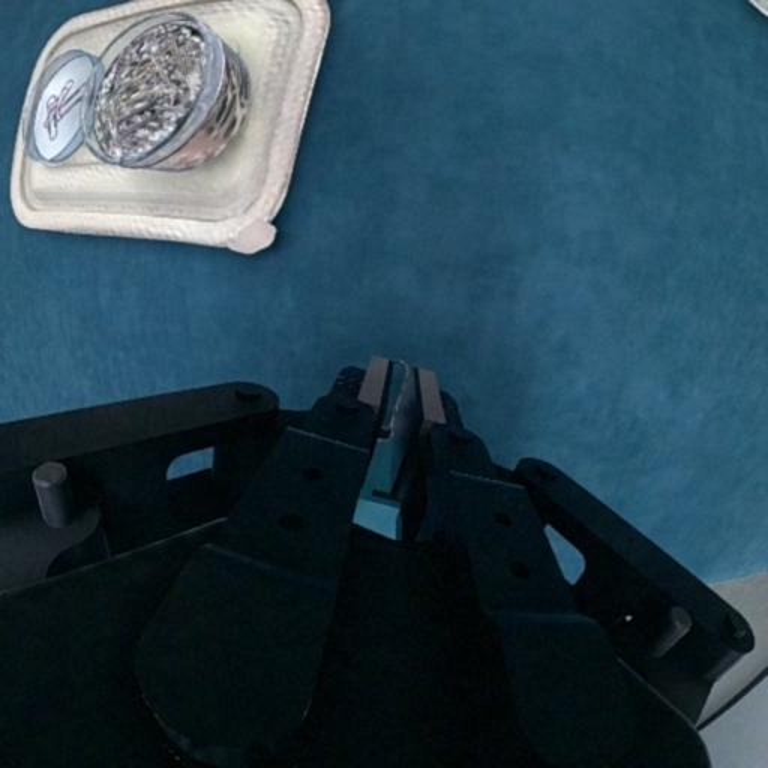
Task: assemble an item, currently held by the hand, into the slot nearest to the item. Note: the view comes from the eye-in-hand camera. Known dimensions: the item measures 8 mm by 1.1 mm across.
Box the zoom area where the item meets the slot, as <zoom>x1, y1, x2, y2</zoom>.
<zoom>300, 350, 480, 530</zoom>
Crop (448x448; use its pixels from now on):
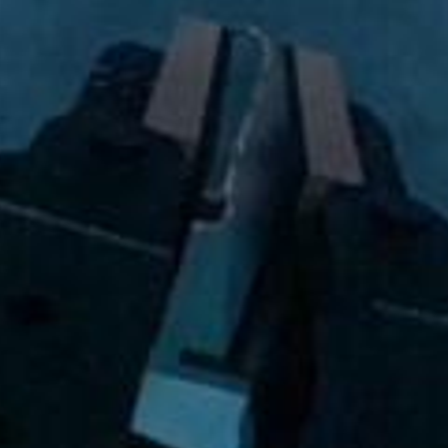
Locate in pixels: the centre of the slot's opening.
(216, 364)
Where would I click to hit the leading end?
(196, 230)
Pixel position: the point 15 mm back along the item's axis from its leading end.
(226, 126)
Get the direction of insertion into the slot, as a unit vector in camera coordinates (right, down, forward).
[-0.26, 0.89, 0.37]
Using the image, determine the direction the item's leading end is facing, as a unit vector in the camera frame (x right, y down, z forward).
[-0.26, 0.92, 0.30]
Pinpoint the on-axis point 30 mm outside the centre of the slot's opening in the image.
(277, 184)
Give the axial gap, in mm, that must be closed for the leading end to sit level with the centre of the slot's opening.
20 mm
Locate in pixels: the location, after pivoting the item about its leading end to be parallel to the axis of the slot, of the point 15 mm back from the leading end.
(226, 129)
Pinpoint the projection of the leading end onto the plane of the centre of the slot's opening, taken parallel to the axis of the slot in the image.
(160, 349)
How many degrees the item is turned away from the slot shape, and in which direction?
11° clockwise
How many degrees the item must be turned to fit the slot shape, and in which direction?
11° counterclockwise
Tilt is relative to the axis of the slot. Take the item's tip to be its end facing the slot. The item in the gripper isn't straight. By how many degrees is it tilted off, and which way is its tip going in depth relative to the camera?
4°, tip toward the camera
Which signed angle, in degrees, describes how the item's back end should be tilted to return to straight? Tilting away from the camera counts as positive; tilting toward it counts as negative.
-4°
